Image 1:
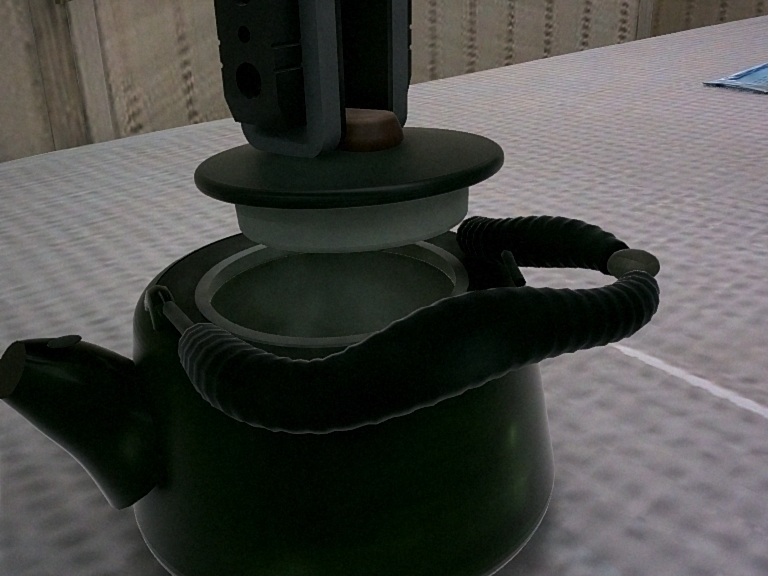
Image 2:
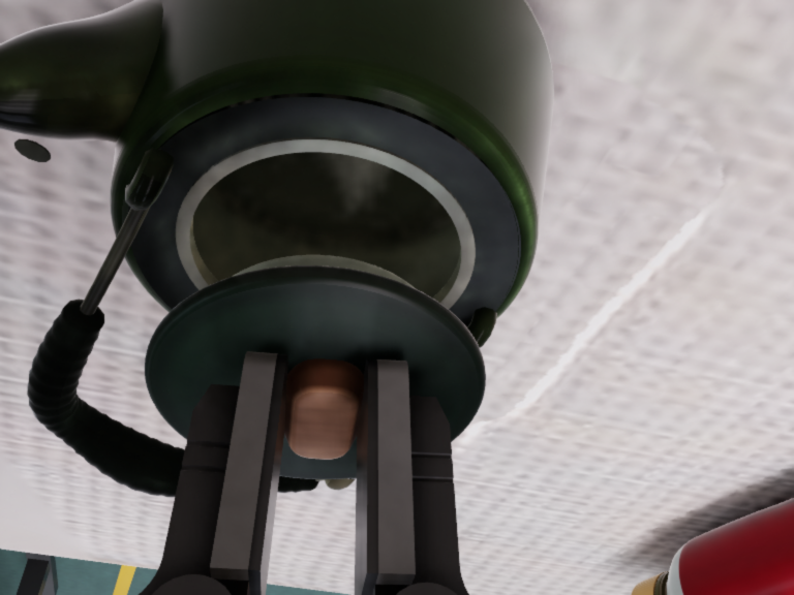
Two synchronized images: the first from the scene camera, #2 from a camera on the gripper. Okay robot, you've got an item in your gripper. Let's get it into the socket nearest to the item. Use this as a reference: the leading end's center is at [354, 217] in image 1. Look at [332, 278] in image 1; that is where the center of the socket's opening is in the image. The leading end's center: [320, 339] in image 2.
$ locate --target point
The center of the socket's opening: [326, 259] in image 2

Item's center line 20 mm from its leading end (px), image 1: [346, 120]
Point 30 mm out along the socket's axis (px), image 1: [323, 143]
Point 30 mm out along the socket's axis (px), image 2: [312, 384]
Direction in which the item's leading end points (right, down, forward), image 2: [-0.02, -0.73, 0.68]
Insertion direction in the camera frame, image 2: [0.02, -0.76, 0.64]
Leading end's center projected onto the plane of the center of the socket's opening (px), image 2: [327, 281]
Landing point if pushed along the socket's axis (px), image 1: [357, 284]
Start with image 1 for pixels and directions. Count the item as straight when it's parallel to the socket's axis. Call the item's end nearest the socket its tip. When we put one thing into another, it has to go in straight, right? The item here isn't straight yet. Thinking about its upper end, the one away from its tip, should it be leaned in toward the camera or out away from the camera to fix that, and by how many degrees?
In toward the camera, 4 degrees.
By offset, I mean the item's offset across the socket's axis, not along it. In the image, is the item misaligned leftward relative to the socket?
No
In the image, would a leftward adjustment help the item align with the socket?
Yes
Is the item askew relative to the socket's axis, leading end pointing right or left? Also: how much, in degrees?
Right, 1°
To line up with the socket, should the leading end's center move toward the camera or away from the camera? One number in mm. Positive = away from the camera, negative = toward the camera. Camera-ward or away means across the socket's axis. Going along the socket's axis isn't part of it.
4.0
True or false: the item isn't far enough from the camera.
True
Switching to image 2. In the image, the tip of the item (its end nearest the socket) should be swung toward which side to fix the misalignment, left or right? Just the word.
right
